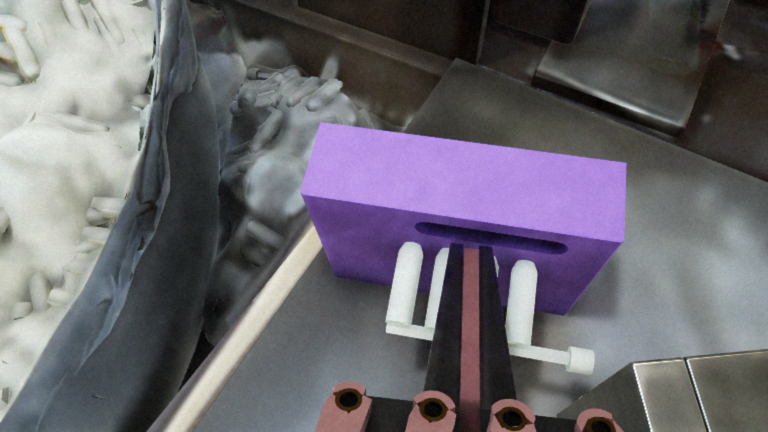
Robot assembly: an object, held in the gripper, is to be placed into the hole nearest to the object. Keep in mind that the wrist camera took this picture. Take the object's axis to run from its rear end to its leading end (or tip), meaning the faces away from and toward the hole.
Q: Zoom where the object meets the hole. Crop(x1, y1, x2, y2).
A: crop(290, 70, 650, 430)
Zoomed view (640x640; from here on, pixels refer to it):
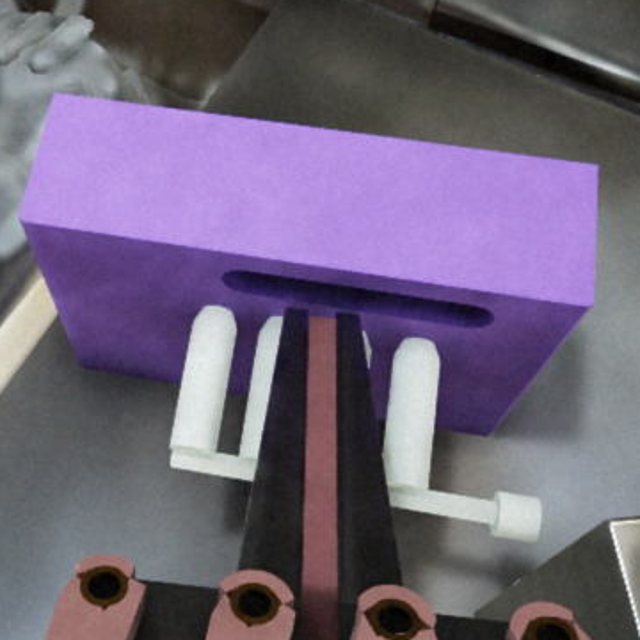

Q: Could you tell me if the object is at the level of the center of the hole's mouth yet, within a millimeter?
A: yes
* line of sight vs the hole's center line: 66°
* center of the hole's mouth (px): (355, 299)
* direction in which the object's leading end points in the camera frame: [0.19, -0.91, 0.36]

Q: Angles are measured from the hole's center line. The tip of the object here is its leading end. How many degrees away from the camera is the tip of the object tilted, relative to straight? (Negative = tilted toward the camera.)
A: -3°

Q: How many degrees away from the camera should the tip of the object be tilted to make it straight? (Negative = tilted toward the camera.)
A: 3°
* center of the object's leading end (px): (316, 326)
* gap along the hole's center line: 1 mm

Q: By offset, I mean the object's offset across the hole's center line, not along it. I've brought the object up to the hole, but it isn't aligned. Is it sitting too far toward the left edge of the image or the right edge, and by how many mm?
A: The left edge, 6 mm

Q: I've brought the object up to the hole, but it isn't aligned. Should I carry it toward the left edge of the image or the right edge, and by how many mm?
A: The right edge, 6 mm
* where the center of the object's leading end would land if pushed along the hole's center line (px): (317, 324)

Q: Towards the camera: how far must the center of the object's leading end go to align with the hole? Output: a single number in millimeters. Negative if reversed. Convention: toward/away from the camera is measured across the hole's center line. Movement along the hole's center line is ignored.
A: 14
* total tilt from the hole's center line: 3°
